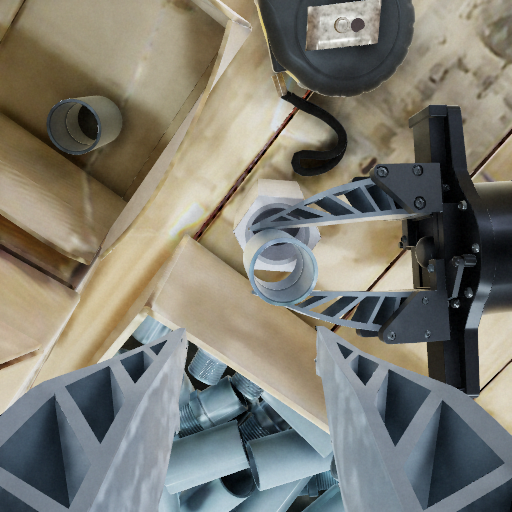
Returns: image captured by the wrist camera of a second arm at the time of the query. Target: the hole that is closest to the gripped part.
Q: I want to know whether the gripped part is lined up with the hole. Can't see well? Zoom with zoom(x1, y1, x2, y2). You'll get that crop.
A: zoom(200, 180, 380, 360)
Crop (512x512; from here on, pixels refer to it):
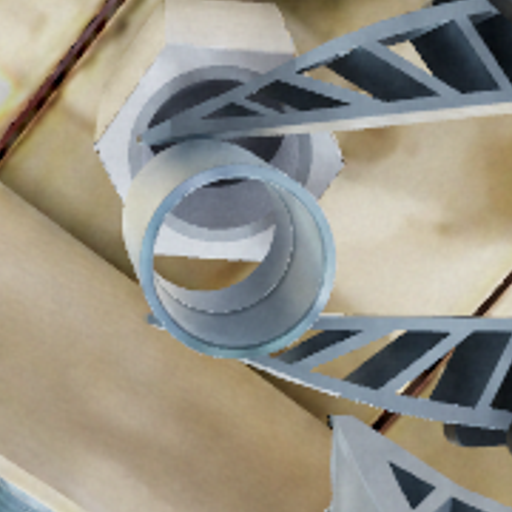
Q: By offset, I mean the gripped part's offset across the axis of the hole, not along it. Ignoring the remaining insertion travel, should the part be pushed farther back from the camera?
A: No.
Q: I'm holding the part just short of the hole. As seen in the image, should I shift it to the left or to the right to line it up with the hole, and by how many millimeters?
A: To the right, 4.1 mm
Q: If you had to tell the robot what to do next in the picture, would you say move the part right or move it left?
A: I'd say move it right.
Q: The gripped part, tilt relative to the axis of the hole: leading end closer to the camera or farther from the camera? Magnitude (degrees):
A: 10° farther
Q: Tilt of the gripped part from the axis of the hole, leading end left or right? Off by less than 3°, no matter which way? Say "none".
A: Left
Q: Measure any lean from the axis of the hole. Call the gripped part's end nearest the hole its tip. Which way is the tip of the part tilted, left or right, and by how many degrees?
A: Left, 5 degrees
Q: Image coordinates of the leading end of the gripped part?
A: (204, 220)
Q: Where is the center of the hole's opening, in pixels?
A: (220, 155)
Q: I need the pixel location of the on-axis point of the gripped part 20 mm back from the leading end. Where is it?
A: (217, 236)
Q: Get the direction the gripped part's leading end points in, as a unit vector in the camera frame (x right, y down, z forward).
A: [-0.07, -0.12, 0.99]
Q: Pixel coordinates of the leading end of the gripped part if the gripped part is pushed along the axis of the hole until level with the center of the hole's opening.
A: (199, 164)
